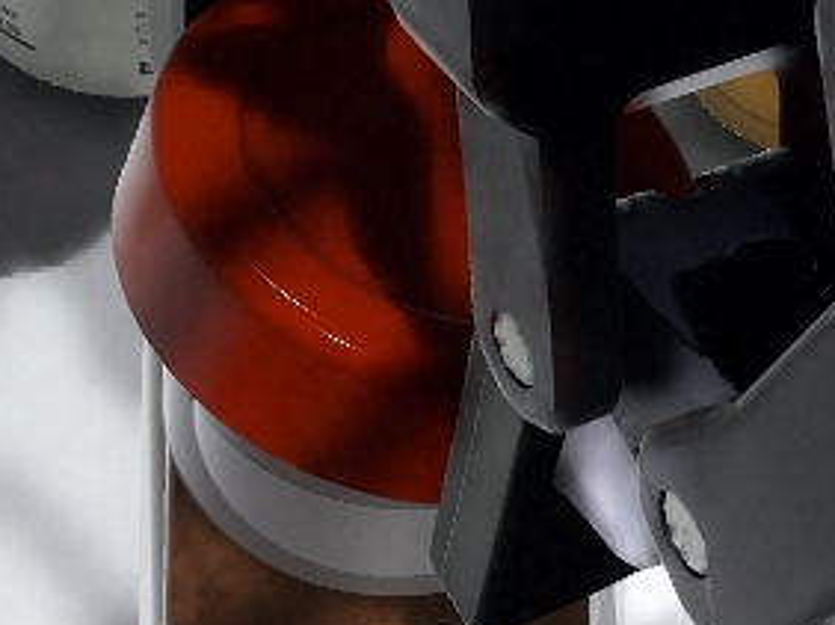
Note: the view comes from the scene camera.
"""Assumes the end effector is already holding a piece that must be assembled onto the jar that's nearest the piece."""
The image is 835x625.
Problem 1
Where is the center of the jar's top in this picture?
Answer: (400, 303)
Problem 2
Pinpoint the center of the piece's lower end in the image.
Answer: (388, 277)
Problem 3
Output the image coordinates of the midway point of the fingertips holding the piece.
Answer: (422, 314)
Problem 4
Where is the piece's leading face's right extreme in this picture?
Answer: (650, 353)
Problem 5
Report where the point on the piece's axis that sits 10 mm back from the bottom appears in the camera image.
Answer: (428, 193)
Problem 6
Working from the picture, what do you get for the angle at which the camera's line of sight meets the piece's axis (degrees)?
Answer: 44.7°
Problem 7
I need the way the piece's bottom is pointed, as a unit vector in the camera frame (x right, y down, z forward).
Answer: [-0.35, 0.61, 0.71]
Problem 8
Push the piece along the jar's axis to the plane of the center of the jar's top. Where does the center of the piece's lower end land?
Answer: (383, 320)
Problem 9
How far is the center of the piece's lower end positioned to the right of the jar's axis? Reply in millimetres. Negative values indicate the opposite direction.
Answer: -1
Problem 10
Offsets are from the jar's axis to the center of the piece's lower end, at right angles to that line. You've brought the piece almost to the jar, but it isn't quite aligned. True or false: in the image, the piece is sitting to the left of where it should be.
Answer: True
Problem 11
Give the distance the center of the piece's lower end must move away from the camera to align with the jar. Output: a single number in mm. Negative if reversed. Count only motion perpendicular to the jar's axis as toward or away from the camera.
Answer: 2
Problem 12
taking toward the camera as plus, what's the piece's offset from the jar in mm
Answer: +2 mm
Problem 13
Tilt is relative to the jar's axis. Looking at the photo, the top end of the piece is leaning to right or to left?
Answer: right
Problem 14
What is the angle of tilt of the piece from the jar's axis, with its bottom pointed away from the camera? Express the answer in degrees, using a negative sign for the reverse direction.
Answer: -8.8
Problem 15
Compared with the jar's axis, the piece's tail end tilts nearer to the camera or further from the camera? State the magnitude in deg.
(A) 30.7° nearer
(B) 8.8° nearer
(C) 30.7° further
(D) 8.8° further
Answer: D
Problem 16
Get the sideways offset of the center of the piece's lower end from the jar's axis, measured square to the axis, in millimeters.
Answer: 2 mm
